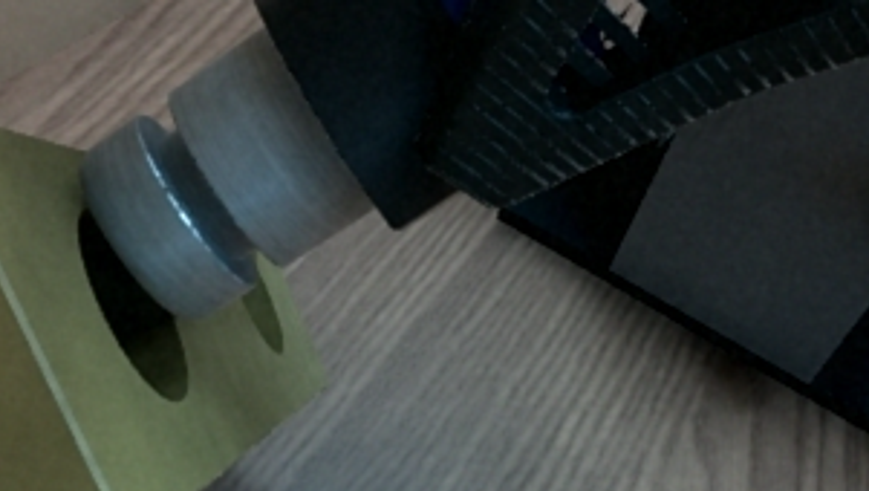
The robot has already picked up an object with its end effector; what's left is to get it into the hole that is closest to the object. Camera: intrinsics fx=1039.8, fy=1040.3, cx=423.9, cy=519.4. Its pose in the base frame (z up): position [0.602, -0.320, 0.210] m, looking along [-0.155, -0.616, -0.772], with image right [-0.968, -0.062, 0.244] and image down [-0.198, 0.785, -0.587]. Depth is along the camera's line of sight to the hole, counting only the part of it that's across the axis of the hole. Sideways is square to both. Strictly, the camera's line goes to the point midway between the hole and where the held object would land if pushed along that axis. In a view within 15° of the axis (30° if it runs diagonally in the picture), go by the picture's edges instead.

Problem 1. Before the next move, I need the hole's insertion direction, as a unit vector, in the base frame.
[0.80, 0.25, -0.54]
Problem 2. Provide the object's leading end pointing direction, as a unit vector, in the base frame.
[0.70, 0.32, -0.64]
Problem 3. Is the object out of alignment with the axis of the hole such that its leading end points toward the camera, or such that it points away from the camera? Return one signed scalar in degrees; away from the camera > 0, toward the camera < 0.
0.0
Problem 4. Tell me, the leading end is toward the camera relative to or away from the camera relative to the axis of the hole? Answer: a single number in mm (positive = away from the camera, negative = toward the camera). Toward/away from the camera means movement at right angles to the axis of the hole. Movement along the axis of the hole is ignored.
+6.2
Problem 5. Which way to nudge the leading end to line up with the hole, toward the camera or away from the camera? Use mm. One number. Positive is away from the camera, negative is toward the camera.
-6.2
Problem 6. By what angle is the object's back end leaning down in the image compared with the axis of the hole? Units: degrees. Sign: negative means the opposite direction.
-9.3
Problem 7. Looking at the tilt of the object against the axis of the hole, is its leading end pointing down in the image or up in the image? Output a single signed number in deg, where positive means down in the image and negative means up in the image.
+9.3
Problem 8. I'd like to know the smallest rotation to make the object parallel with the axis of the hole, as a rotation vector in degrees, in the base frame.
[-1, -8, -5]
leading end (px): (140, 242)
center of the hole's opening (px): (137, 306)
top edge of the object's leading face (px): (81, 157)
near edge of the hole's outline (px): (106, 323)
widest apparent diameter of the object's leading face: 203 px
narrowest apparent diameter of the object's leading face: 51 px
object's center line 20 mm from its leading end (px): (261, 160)
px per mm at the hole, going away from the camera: 2.3
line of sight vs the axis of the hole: 72.4 deg
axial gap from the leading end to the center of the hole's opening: 2.4 mm
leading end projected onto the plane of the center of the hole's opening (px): (124, 249)
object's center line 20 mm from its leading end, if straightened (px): (273, 183)
